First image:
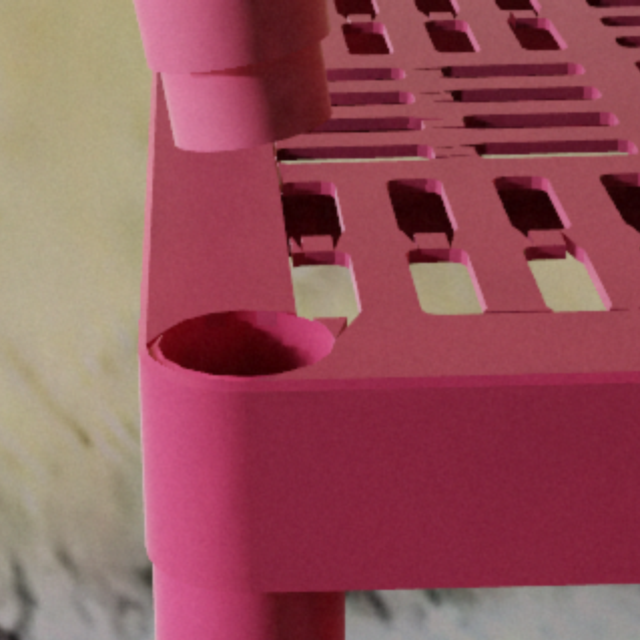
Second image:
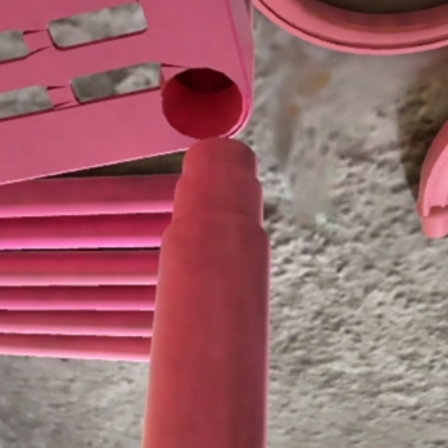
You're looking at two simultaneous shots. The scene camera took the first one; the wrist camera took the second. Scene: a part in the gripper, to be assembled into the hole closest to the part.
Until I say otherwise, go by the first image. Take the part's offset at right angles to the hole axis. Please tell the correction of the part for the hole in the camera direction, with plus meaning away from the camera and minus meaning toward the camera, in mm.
+6 mm
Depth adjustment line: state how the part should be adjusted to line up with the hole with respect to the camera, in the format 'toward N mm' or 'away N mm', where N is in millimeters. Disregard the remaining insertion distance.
away 6 mm
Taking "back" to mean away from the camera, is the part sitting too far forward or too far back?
too far forward
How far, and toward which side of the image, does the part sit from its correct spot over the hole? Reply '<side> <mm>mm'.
right 1mm
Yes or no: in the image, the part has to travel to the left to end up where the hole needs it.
Yes
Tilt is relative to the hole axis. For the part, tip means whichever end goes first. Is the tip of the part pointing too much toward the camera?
Yes
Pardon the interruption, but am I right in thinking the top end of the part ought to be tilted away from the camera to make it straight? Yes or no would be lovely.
No
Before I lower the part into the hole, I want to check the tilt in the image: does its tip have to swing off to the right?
No
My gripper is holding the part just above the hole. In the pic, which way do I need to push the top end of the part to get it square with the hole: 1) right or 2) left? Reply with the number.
1
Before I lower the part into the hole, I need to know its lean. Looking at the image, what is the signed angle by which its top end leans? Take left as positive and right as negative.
10°
